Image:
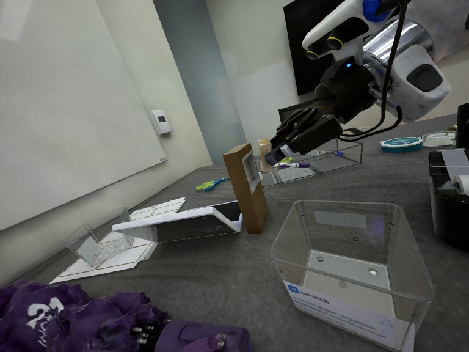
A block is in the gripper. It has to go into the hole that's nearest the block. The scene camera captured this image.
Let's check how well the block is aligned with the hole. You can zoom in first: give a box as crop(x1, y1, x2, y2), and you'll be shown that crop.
crop(200, 110, 310, 220)
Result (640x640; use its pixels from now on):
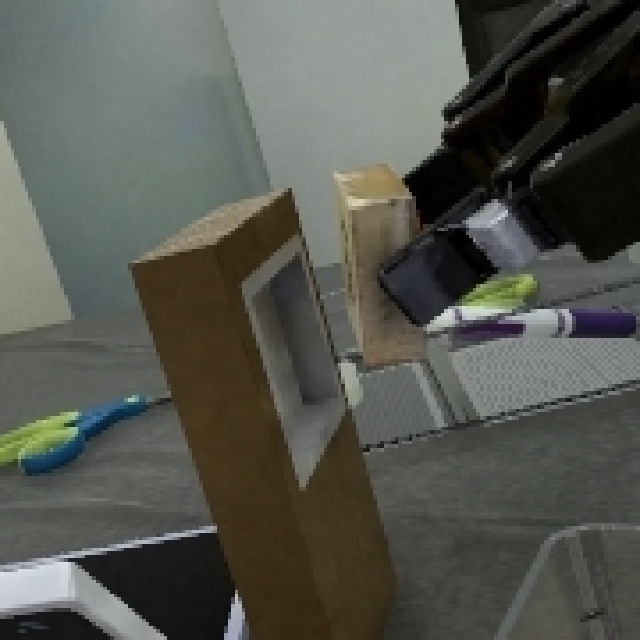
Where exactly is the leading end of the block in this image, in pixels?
(348, 266)
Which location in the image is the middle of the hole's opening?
(300, 354)
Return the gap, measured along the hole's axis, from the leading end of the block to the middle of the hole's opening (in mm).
18.4
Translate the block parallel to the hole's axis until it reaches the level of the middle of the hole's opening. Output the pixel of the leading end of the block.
(293, 278)
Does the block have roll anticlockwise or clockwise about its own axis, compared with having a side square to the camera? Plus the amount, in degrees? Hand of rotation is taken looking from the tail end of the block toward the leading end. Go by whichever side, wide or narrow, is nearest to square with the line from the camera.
19° anticlockwise
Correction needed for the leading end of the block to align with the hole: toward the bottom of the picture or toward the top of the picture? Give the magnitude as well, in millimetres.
24.0 mm down
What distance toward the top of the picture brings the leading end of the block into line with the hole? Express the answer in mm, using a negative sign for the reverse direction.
-24.0
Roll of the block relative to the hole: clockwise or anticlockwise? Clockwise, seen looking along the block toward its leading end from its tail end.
Anticlockwise
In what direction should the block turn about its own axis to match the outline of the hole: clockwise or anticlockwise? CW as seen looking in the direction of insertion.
Clockwise
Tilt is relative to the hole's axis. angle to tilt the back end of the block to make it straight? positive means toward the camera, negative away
+20°
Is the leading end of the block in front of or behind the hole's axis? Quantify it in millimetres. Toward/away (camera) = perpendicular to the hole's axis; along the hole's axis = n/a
Can't tell exactly from this view: probably between 1.0 mm in front and 13.0 mm behind. A closer look or another angle would help.
